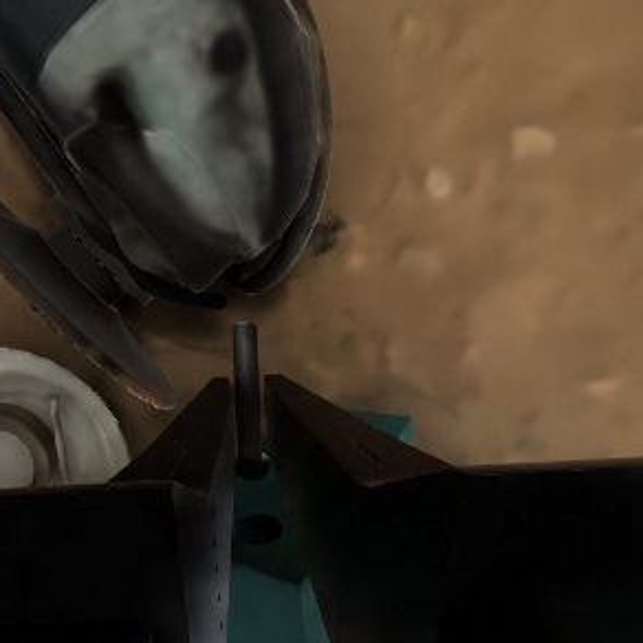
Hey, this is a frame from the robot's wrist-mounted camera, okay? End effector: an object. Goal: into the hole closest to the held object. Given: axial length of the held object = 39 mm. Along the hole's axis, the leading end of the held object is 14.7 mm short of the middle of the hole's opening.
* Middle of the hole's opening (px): (257,528)
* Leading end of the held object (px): (250,475)
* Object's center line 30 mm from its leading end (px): (246,360)
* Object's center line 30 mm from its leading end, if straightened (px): (237,360)
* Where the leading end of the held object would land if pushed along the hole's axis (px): (257,527)

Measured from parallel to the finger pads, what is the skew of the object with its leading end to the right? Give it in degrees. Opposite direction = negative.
-1
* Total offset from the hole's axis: 0.4 mm
